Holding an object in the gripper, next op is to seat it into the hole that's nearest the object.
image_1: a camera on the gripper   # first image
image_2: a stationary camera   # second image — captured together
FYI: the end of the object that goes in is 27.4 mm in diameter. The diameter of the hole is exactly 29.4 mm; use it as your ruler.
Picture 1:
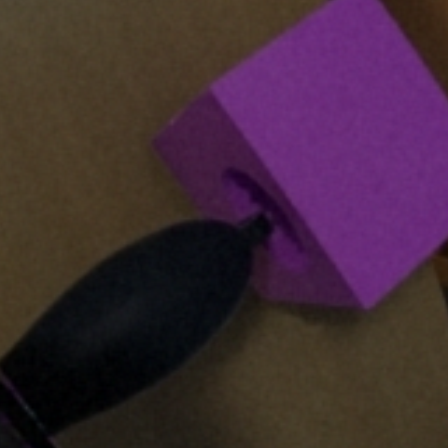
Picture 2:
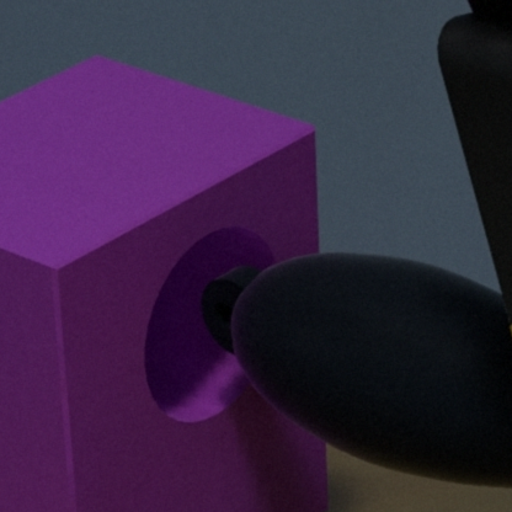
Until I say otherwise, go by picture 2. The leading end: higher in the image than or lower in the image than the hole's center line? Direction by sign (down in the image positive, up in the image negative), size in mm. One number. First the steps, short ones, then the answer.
Leading end at (212, 301), hole at (213, 324)
Gap along the axis ≈ 0.7 mm
Pushed straight in, it lands at (209, 299)
Its miss has a component of 22.1 px up in the image
Scale that way ≈ 6.98 px/mm
Offset = 22.1 / 6.98 = 3.2 mm
Answer: -3.2
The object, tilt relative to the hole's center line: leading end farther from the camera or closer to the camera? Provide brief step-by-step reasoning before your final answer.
Leading end at (212, 301)
50 mm back along its center line: (489, 393)
If it were straight, that would be at (492, 406)
The difference has a component of 7.0 px closer to the camera
At about 3.95 px/mm, that's 7.0 / 3.95 = 1.8 mm
Its tail end leans asin(1.8 / 50) = 2° that way, so its leading end points farther from the camera
Answer: farther
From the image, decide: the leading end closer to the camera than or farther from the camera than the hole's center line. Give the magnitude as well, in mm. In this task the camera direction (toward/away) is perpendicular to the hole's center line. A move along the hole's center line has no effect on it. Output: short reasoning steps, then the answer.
Picture 2: leading end at (212, 301), hole at (213, 324)
Picture 1: leading end at (266, 219), hole at (264, 220)
Let g be the gap along the axis, d the offset away from picture 2's camera, and s the offset downward in picture 2
s ≈ -3.2 mm
In picture 2 it looks -1.3 mm out along the axis: 0.8 g + 0.6 d = -1.3
In picture 1 it looks 0.1 mm across the axis (down is positive): 0.71 d - 0.71 s = 0.1
Solving: g = 0.7 mm, d = -3.1 mm
Answer: closer, 3.1 mm
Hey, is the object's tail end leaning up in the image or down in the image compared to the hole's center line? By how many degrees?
up, 2 degrees
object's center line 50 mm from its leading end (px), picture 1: (81, 357)
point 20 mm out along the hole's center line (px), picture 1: (194, 274)
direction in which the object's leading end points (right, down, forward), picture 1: [0.80, -0.57, 0.20]
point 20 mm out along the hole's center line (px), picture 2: (320, 365)
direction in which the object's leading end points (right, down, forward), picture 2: [-0.74, -0.26, 0.62]
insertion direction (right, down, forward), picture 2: [-0.75, -0.30, 0.59]
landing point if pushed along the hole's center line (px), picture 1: (269, 217)
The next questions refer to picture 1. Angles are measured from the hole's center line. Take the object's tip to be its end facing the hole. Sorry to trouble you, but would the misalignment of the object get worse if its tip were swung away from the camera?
Yes
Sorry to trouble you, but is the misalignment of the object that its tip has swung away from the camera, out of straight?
Yes
